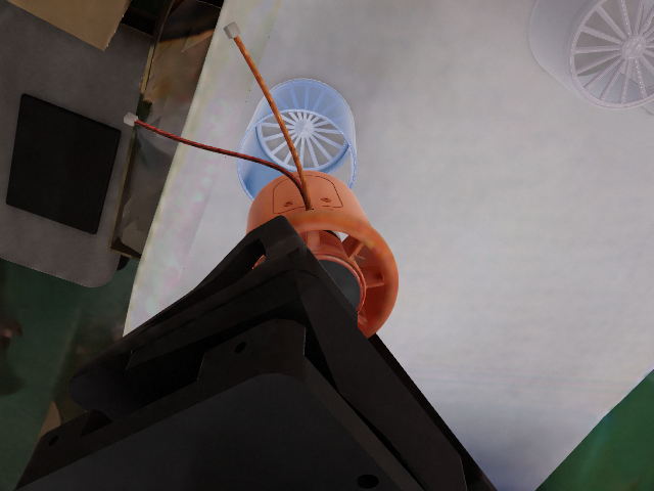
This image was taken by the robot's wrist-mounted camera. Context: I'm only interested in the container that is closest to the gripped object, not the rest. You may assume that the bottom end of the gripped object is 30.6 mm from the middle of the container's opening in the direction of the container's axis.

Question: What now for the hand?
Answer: Tilt the gripped object's rear end 7.3 degrees left and 5.7 degrees to the far side, pivoting on its leading end. Shift the gripped object 7.6 mm left and 11.7 mm to the near side. Then push it straight in.
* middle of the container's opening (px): [296, 168]
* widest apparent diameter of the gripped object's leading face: 115 px
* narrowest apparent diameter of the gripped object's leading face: 104 px
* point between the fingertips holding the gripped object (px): [314, 284]
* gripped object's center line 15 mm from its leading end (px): [308, 239]
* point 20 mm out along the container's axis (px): [293, 186]
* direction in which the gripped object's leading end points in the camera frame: [-0.11, -0.45, 0.89]
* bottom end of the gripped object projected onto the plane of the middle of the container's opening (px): [309, 193]
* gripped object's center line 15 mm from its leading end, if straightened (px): [303, 242]
